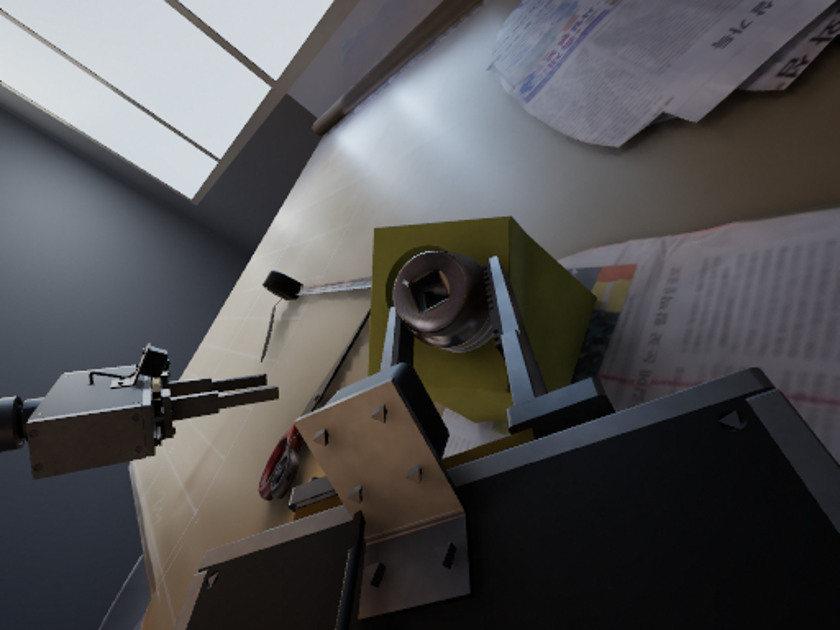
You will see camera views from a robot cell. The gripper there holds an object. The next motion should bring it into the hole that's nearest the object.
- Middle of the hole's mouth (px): [424, 289]
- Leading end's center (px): [461, 307]
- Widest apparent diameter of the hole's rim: 89 px
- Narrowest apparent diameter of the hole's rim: 80 px
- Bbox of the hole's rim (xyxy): [385, 245, 467, 333]
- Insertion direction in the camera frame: [0.41, 0.08, 0.91]
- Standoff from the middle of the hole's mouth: 3 mm
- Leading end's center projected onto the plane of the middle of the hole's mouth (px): [462, 308]

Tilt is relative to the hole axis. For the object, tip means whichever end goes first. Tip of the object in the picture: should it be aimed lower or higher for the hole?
higher

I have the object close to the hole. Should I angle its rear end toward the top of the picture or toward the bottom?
Bottom

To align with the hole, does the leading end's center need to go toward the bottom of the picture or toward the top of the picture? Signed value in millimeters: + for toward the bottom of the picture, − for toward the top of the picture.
-3

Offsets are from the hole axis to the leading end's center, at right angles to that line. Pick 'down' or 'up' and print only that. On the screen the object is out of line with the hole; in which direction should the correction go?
up

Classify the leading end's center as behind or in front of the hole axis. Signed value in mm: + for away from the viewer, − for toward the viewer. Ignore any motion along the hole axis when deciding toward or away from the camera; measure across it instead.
-23

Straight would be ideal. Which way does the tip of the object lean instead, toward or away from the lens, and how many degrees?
Toward the lens, 3°

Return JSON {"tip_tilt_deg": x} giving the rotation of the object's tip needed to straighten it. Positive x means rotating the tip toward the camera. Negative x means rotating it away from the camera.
{"tip_tilt_deg": -3}
